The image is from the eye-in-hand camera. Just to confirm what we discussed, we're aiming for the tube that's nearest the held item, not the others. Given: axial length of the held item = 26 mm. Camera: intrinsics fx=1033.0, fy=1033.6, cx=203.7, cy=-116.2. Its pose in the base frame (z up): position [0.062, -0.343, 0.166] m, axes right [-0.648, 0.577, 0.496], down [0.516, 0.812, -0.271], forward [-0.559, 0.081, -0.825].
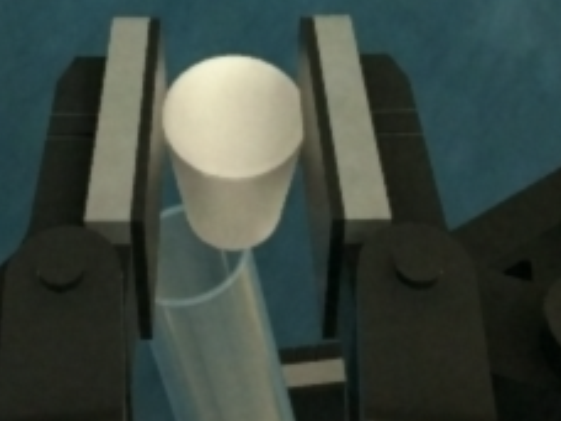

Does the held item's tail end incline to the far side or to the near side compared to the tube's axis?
near side
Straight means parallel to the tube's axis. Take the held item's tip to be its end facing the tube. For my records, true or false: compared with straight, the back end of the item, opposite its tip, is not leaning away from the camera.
True
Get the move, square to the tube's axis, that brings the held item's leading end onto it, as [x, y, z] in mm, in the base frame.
[5.9, -4.1, -6.1]
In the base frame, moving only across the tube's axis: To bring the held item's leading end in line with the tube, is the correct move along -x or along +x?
+x
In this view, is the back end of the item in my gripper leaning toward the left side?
No
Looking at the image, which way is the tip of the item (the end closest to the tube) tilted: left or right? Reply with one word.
left
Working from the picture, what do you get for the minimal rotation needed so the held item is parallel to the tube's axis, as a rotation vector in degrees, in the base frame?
[17, -3, -3]
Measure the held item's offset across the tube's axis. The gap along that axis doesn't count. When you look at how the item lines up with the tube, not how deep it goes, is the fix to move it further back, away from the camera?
Yes
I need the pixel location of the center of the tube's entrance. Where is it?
[186, 249]
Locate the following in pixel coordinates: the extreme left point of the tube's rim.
[131, 266]
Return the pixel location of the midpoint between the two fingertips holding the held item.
[232, 98]
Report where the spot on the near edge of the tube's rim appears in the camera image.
[196, 294]
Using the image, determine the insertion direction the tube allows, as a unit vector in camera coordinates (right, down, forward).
[0.20, 0.86, 0.47]
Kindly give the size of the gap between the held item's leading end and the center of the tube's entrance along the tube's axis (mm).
8.5
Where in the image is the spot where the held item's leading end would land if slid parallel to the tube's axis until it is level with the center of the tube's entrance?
[242, 244]
